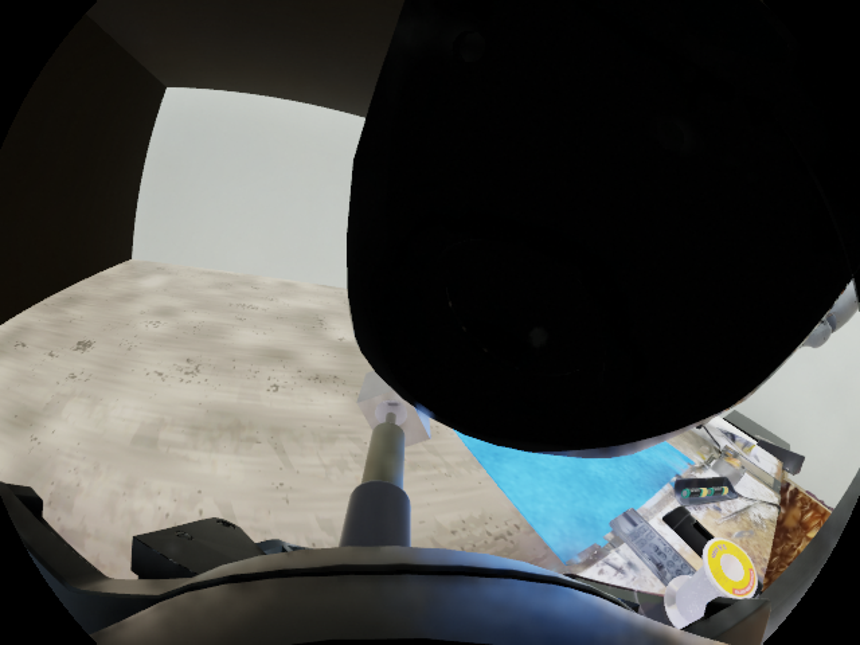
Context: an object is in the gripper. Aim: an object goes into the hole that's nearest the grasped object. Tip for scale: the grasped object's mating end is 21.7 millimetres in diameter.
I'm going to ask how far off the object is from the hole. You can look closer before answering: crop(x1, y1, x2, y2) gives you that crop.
crop(310, 370, 450, 510)
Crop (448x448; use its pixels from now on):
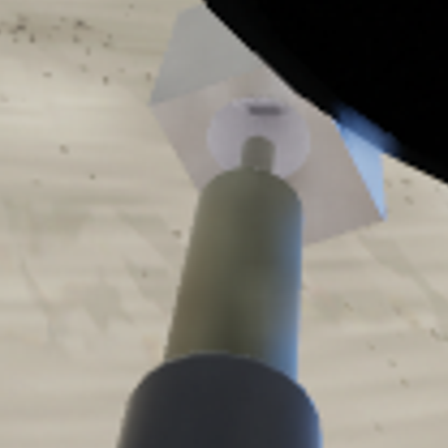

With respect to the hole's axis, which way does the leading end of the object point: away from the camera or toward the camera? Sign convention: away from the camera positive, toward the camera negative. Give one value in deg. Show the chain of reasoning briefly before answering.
If it were straight, the object would be seen about 33° from end-on
It's seen about 29° from end-on
Its rear end leans 33 - 29 = 4° toward the camera, so its leading end points away from the camera
=> 4
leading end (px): [258, 150]
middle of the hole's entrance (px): [258, 140]
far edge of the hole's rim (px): [253, 182]
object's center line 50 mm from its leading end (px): [241, 278]
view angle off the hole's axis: 33 degrees
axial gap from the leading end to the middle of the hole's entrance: 3.7 mm
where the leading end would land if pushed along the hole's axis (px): [259, 141]
